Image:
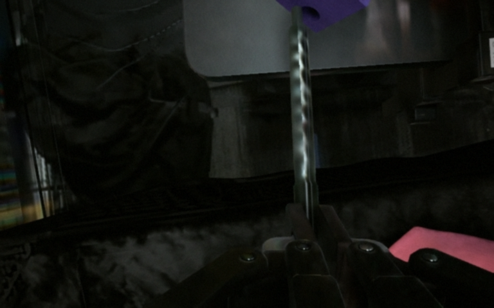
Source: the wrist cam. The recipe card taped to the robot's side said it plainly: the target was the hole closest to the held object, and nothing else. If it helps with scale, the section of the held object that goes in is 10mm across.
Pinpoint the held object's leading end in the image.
(296, 9)
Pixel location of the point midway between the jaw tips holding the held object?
(307, 223)
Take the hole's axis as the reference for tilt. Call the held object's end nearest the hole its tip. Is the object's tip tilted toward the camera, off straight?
No.
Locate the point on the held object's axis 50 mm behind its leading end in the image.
(300, 95)
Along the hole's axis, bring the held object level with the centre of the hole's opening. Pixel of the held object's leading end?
(299, 4)
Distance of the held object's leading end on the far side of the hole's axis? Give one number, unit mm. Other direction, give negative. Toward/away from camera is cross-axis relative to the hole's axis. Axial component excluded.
-2.5
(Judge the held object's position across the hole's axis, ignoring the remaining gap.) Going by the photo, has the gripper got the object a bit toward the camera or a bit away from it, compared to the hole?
A bit toward the camera, 2.5 mm.
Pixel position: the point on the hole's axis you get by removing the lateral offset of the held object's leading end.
(307, 18)
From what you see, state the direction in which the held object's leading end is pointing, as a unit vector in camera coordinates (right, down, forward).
[0.00, -0.96, 0.29]
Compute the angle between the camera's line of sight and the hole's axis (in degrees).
56 deg
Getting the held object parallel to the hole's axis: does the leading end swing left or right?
right
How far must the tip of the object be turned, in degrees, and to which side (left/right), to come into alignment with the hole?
26 degrees, right
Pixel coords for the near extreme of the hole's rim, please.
(313, 8)
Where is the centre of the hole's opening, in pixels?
(309, 13)
